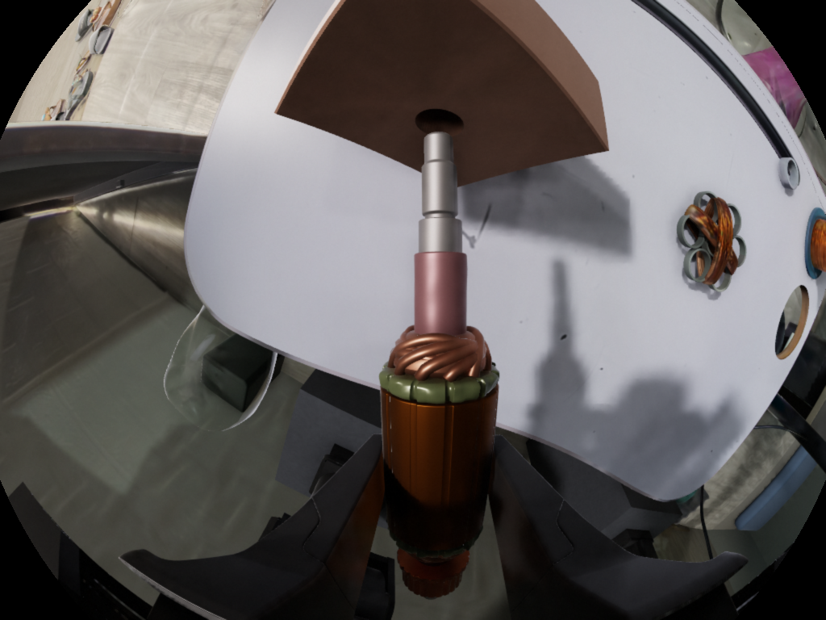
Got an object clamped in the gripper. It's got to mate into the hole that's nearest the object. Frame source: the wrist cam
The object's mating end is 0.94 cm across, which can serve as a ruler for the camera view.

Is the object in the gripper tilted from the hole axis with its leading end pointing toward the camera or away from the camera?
Toward
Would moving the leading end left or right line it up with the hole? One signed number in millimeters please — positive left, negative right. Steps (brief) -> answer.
Leading end at (438, 136), hole at (439, 123)
Gap along the axis ≈ 8.1 mm
Pushed straight in, it lands at (441, 114)
Its miss has a component of 0.9 px right
Scale that way ≈ 3.44 px/mm
Offset = 0.9 / 3.44 = 0.3 mm
=> 0.3
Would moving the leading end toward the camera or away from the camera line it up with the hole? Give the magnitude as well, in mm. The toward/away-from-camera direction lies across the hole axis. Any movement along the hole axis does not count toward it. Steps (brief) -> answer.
Leading end at (438, 136), hole at (439, 123)
Gap along the axis ≈ 8.1 mm
Pushed straight in, it lands at (441, 114)
Its miss has a component of 9.2 px toward the camera
Scale that way ≈ 1.95 px/mm
Offset = 9.2 / 1.95 = 4.7 mm
=> Away, 4.7 mm
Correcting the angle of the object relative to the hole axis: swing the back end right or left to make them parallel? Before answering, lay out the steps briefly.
Leading end at (438, 136)
50 mm back along its center line: (440, 319)
If it were straight, that would be at (409, 318)
The difference has a component of 32.0 px right
At about 4.01 px/mm, that's 32.0 / 4.01 = 8.0 mm
Its back end leans asin(8.0 / 50) = 9° that way, so its leading end points left
=> Left
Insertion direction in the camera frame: [0.16, -0.99, 0.03]
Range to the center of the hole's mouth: 9.7 cm
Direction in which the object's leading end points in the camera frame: [0.00, -1.00, -0.10]
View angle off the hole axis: 54°
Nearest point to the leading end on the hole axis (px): (435, 145)
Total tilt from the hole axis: 12°
